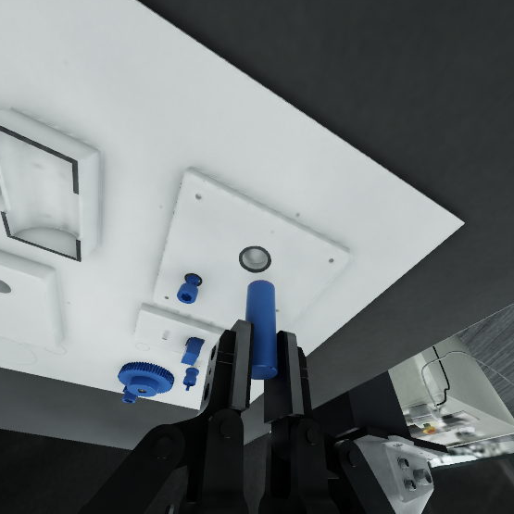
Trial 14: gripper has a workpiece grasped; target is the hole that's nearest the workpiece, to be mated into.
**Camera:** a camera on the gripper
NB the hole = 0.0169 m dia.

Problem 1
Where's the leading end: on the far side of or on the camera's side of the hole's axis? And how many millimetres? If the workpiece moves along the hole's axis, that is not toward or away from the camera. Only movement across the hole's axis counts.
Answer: camera's side, 2.0 mm

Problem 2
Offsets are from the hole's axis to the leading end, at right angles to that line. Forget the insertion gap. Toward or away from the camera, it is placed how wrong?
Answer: Too much toward the camera

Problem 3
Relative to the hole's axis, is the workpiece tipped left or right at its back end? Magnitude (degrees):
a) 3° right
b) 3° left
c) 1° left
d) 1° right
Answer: a

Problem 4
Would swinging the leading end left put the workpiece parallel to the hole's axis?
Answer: no

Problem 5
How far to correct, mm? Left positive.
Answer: 5.7 mm

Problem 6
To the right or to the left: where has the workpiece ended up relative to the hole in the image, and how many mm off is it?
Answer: To the right, 5.7 mm

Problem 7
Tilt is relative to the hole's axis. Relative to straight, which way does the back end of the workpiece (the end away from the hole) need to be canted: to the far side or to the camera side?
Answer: Camera side
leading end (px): (261, 288)
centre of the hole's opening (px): (254, 259)
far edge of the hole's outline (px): (254, 269)
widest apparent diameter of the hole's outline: 26 px
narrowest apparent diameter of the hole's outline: 21 px
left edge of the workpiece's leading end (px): (247, 287)
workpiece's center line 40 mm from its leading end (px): (259, 353)
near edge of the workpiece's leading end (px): (262, 279)
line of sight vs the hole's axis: 36°
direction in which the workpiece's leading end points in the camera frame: [0.00, -0.76, 0.65]
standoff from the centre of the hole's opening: 29.9 mm
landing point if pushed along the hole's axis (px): (263, 258)
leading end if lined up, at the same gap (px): (251, 290)
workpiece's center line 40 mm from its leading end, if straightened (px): (256, 348)
